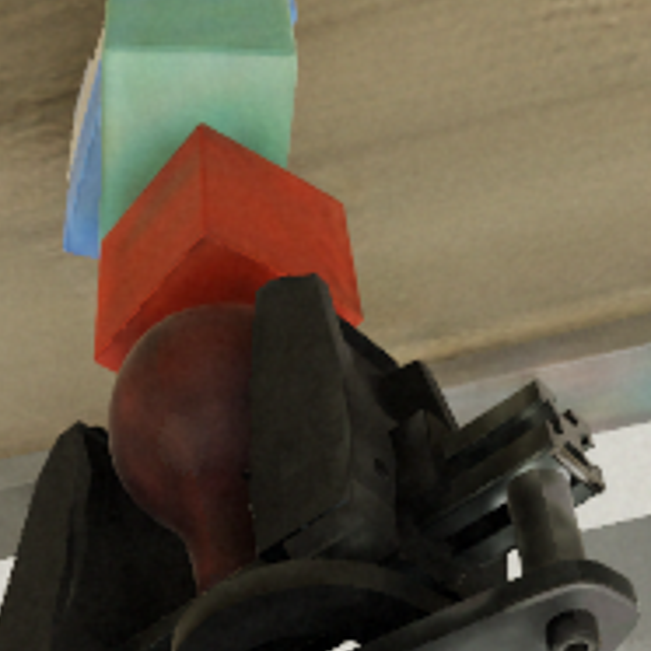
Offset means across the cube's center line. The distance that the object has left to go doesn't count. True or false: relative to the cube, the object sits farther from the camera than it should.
True
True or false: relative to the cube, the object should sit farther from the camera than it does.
False
